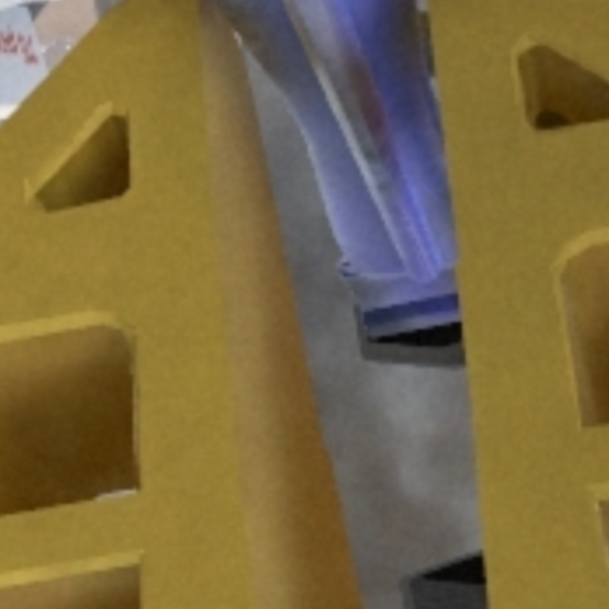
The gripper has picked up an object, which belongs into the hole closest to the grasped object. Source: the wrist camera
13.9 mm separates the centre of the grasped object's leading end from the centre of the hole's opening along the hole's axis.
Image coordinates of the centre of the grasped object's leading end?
(444, 303)

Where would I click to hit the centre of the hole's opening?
(454, 320)

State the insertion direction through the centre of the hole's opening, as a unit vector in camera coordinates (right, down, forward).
[0.09, 0.03, 1.00]

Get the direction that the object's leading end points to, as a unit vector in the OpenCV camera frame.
[0.22, 0.29, 0.93]

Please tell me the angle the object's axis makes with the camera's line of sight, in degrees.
15 degrees

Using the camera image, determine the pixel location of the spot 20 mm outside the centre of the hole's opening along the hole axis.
(467, 328)

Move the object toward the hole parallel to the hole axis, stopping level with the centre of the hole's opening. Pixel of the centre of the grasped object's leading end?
(436, 299)

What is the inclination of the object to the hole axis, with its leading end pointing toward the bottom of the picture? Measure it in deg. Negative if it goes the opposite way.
15

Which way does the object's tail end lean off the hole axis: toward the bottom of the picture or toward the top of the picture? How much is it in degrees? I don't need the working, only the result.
Up, 15 degrees

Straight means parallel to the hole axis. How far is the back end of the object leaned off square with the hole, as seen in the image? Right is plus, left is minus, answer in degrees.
-8°

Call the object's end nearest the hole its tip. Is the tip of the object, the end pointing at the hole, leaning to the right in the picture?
Yes

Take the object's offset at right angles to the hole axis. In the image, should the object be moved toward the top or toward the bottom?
Bottom

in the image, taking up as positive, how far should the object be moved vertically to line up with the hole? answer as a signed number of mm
-1.5 mm
